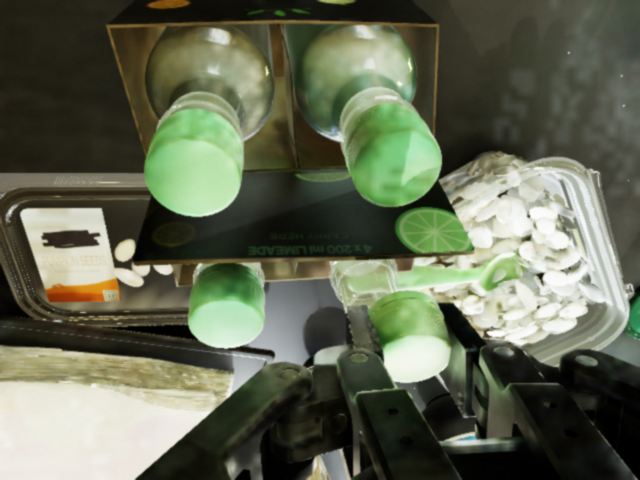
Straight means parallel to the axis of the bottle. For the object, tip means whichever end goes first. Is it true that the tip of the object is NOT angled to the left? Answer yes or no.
yes
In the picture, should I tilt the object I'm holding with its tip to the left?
Yes
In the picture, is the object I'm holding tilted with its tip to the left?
No
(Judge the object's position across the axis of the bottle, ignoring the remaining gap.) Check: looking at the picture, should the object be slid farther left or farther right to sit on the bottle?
Farther left
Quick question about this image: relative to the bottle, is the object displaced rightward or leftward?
It's displaced rightward.
